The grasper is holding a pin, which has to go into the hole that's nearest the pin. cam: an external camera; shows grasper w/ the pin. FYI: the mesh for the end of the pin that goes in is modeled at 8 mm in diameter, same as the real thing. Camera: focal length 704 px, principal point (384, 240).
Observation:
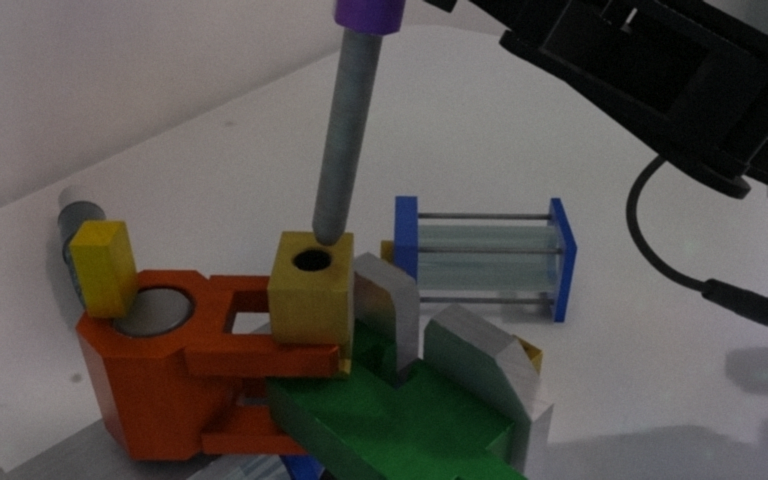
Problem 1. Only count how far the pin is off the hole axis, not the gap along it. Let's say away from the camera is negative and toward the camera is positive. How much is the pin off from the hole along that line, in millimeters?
-2.6 mm
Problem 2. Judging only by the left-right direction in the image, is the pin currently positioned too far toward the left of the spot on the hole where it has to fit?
No
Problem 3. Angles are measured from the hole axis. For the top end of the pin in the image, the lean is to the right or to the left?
right
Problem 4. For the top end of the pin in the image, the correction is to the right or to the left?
left
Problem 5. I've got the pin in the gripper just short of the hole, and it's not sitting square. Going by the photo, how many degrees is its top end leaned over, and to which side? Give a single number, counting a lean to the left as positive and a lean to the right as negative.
-11°
